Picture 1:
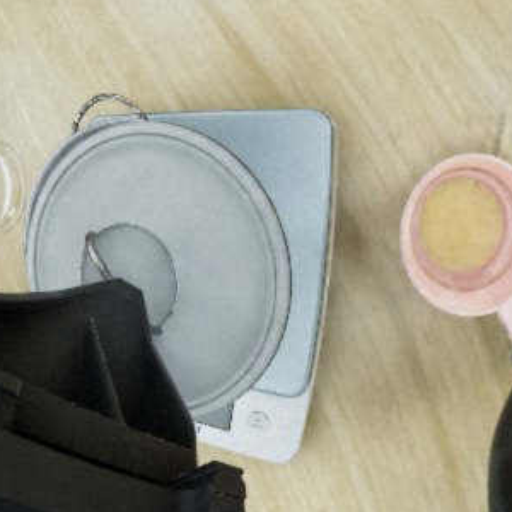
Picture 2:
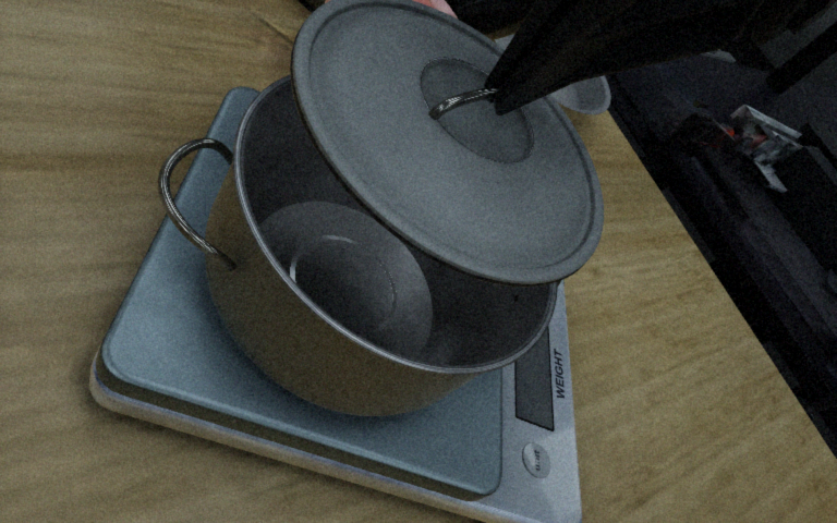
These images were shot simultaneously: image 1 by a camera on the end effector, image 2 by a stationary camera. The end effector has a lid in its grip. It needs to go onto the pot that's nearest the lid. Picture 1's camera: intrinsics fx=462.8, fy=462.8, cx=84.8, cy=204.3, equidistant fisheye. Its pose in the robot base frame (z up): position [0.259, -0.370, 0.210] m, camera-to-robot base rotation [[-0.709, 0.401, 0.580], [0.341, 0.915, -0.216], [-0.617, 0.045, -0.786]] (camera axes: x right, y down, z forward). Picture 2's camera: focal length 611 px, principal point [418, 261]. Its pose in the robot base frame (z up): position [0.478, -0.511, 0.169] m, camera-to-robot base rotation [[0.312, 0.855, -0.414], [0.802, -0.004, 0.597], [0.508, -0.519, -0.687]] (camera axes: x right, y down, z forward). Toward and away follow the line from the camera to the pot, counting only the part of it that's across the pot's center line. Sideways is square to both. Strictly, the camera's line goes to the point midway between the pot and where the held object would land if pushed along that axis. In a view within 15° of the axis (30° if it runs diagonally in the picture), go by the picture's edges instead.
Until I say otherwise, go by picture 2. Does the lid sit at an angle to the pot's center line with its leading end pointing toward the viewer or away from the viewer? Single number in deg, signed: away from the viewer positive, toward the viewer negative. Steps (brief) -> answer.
If it were straight, the lid would be seen about 58° from end-on
It's seen about 57° from end-on
Its back end leans 58 - 57 = 1° toward the viewer, so its leading end points away from the viewer
Answer: 1
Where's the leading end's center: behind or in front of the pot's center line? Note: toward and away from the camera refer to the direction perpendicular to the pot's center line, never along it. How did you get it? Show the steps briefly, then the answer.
Picture 2: leading end at [459, 132], pot at [416, 202]
Picture 1: leading end at [141, 276], pot at [116, 252]
Let g be the gap along the axis, d the offset away from picture 2's camera, and s the offset to the right in picture 2
s ≈ -4.2 mm
In picture 2 it looks 27.6 mm out along the axis: 0.77 g + 0.64 d + 0.01 s = 27.6
In picture 1 it looks -7.5 mm out along the axis: 0.58 g - 0.63 d + 0.52 s = -7.5
Solving: g = 16.4 mm, d = 23.5 mm
Answer: Behind
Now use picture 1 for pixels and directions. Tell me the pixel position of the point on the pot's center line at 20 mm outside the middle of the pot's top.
[89, 258]
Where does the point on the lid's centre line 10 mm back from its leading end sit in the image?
[127, 281]
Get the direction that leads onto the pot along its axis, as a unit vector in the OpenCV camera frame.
[0.62, -0.04, 0.79]
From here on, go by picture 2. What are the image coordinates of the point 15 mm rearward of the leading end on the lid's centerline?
[484, 102]
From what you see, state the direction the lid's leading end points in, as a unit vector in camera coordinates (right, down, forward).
[-0.50, 0.51, 0.70]
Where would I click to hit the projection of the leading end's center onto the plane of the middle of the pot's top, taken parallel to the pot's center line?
[434, 162]
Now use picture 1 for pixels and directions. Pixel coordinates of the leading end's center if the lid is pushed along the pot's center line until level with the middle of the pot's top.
[161, 270]
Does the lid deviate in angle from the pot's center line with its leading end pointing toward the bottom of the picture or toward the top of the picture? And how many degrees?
1° down
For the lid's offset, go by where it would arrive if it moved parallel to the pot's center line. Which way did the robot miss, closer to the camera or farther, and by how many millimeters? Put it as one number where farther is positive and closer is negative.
-20.2 mm
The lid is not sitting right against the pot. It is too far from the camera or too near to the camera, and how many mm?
Too near to the camera, by 20.2 mm.
